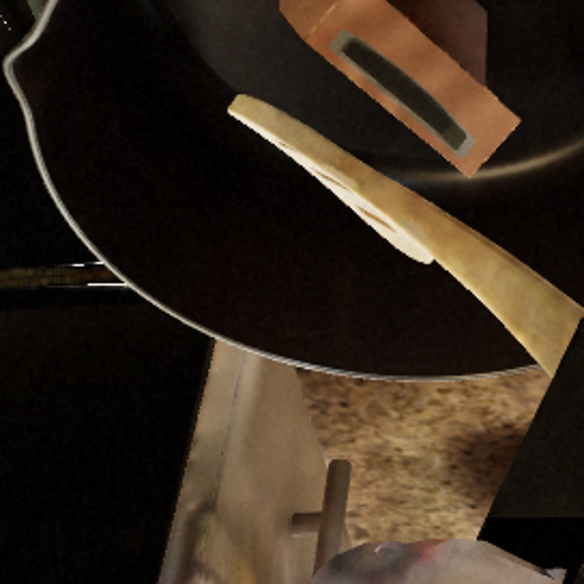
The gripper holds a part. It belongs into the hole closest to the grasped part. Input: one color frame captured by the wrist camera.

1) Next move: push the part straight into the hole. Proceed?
Not yet. Swing the part's tail end 3 deg to the right and 15 deg toward the bottom of the picture, pivoting on its leading end. Move the part 29.9 mm to the right and 14.0 mm toward the top of the picture. Then push it straight in.

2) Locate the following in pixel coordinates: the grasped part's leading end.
x=306, y=156

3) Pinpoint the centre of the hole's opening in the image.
x=407, y=93

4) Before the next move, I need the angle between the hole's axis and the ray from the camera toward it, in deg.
25

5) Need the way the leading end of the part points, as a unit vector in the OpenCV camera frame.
[-0.29, -0.16, 0.94]

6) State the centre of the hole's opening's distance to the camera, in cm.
35.8 cm

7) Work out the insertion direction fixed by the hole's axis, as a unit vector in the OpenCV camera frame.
[-0.35, -0.41, 0.84]

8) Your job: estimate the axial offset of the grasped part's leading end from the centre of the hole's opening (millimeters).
1.6

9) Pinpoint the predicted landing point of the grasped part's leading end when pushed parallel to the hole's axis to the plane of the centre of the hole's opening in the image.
x=305, y=154

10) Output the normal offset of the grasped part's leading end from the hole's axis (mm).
33.0

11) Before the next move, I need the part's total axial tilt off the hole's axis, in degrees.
16
